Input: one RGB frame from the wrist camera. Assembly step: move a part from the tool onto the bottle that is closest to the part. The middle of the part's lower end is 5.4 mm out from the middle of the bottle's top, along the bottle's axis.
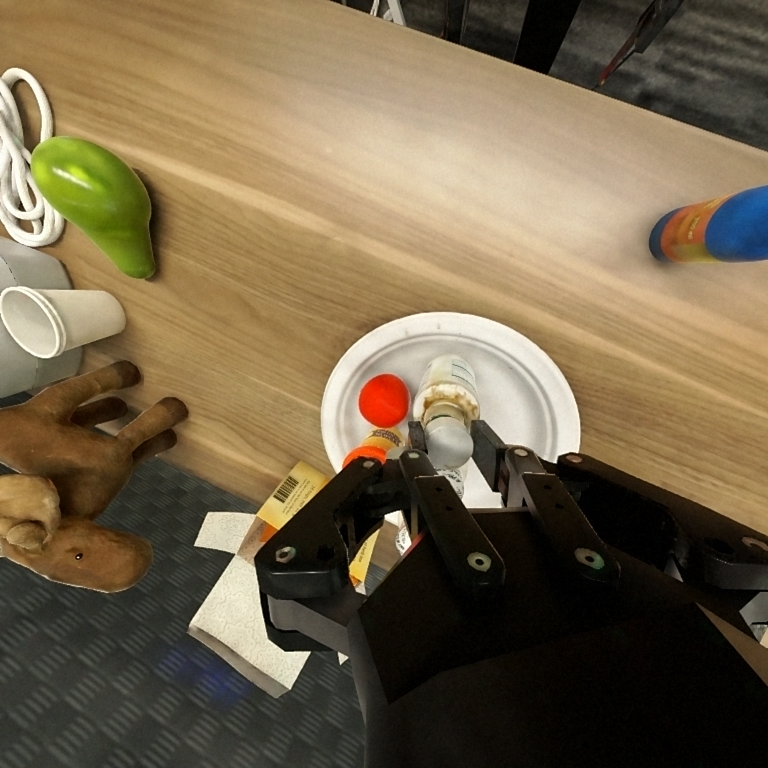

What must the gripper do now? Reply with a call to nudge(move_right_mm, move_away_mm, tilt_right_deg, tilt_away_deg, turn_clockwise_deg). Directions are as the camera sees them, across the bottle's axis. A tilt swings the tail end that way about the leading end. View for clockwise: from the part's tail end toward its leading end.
nudge(-0.7, -2.9, -14, 6, 0)
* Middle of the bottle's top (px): [444, 429]
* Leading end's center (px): [444, 439]
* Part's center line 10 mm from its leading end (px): [448, 447]
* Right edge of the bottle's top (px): [463, 432]
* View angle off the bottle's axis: 29°
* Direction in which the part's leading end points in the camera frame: [-0.02, -0.27, 0.96]
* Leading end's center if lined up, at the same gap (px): [443, 434]
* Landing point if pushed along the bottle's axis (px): [444, 434]
